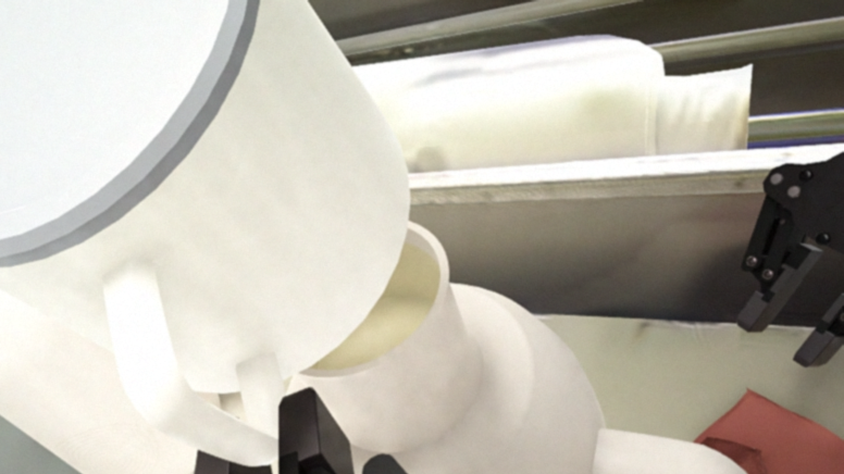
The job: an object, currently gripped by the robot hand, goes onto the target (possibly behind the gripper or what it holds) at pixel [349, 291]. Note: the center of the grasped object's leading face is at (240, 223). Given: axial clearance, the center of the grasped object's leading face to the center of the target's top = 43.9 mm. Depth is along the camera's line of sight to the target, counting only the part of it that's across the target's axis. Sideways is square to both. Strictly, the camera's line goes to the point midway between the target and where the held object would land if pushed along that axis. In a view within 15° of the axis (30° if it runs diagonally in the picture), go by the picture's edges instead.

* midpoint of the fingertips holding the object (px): (275, 418)
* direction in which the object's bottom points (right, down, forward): [0.41, 0.31, 0.86]
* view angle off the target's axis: 45°
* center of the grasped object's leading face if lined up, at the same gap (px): (288, 189)
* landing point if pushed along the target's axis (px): (307, 320)
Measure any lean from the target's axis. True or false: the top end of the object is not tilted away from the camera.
True
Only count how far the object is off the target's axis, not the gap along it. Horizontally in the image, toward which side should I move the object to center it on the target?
The right.
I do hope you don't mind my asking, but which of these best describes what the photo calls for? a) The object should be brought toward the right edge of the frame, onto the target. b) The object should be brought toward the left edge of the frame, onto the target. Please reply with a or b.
a
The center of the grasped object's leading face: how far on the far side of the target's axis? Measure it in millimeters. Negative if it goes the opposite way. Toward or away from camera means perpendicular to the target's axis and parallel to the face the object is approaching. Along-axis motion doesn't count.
-1.1
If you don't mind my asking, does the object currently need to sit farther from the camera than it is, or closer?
farther
